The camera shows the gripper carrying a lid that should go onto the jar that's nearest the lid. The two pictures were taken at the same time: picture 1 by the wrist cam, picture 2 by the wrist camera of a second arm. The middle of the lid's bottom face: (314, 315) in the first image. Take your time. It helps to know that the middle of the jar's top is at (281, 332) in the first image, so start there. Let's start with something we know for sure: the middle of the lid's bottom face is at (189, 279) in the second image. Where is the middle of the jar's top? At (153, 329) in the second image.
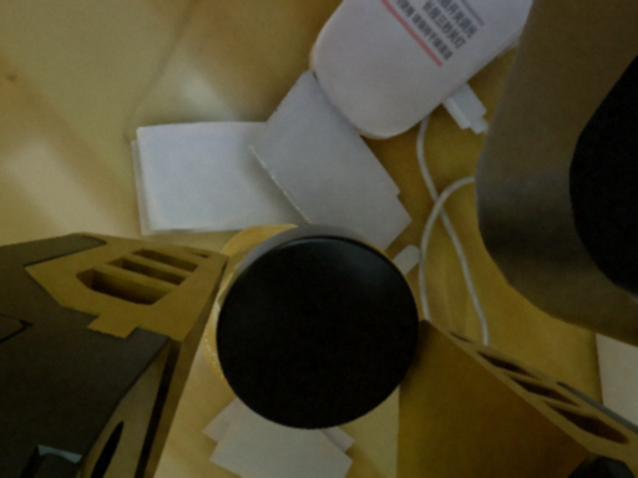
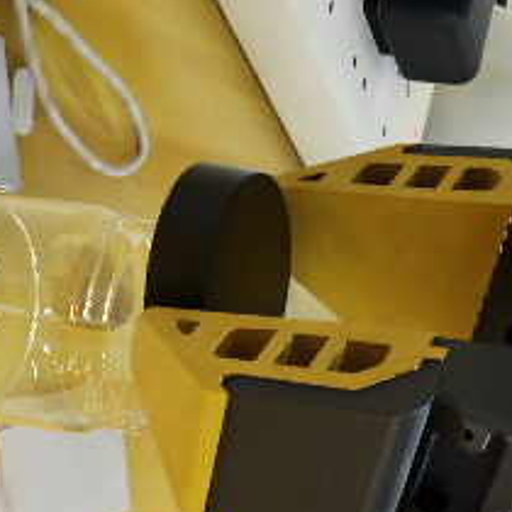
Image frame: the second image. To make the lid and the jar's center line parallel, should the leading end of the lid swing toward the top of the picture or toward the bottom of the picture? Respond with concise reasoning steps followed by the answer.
Leading end at (189, 279)
10 mm back along its center line: (233, 287)
If it were straight, that would be at (233, 285)
The difference has a component of 2.3 px toward the bottom of the picture
At about 4.8 px/mm, that's 2.3 / 4.8 = 0.5 mm
Its back end leans asin(0.5 / 10) = 3° that way, so its leading end points toward the top of the picture
Answer: down
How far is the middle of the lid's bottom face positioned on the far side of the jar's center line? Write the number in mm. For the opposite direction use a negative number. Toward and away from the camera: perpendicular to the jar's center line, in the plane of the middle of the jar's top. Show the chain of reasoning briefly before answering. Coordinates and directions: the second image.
The second image: leading end at (189, 279), jar at (153, 329)
The first image: leading end at (314, 315), jar at (281, 332)
Let g be the gap along the axis, d the offset away from the second image's camera, and s the offset downward in the second image
s ≈ -11.5 mm
In the second image it looks 6.4 mm out along the axis: 0.9 g + 0.43 d + 0.01 s = 6.4
In the first image it looks -3.2 mm out along the axis: 0.39 g + 0.8 d + 0.46 s = -3.2
Solving: g = 7.8 mm, d = -1.2 mm
Answer: -1.2
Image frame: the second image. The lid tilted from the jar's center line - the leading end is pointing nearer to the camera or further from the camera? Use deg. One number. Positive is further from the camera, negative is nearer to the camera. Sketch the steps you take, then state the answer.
If it were straight, the lid would be seen about 66° from end-on
It's seen about 67° from end-on
Its back end leans 67 - 66 = 1° further from the camera, so its leading end points nearer to the camera
Answer: -1
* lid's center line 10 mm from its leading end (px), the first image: (318, 331)
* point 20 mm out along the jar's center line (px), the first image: (285, 365)
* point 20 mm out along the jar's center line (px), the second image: (240, 341)
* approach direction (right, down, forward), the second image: [-0.96, -0.15, 0.23]
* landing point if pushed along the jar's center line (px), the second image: (156, 275)
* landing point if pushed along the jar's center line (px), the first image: (311, 305)
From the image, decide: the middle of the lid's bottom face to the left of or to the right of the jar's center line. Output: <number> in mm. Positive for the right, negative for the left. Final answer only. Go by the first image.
10.0
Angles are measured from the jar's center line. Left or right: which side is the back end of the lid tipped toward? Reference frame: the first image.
Left
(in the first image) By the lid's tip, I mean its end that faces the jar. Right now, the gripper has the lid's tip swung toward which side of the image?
Right
